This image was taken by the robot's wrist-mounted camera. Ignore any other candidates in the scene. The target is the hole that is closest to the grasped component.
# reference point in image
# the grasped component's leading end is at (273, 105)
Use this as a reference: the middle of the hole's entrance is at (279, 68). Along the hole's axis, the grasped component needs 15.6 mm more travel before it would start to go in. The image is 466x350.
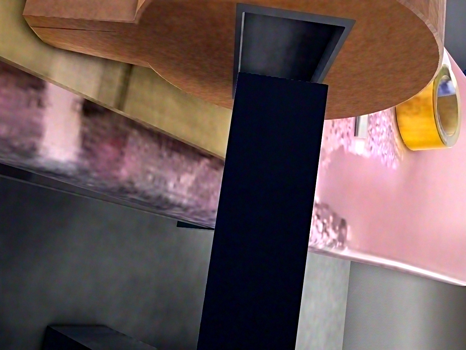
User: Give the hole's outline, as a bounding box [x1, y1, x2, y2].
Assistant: [236, 11, 345, 106]

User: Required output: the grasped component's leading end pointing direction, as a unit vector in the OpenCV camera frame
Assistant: [0.15, -0.98, 0.10]

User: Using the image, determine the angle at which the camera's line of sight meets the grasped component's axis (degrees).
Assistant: 74

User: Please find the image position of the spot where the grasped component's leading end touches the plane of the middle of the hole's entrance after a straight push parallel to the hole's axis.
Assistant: (277, 74)

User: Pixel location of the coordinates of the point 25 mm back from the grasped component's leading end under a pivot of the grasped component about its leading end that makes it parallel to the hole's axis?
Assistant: (265, 156)

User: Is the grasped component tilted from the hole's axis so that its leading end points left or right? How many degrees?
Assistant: 0 degrees

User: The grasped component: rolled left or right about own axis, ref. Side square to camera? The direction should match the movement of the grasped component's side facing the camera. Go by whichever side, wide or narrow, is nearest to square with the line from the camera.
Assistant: Right

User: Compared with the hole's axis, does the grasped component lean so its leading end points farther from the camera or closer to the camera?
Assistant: Closer

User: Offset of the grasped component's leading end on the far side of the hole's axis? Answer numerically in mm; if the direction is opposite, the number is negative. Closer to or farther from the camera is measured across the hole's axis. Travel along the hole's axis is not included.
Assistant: 6.1

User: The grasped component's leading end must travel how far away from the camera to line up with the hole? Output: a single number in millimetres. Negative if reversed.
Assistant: -6.1
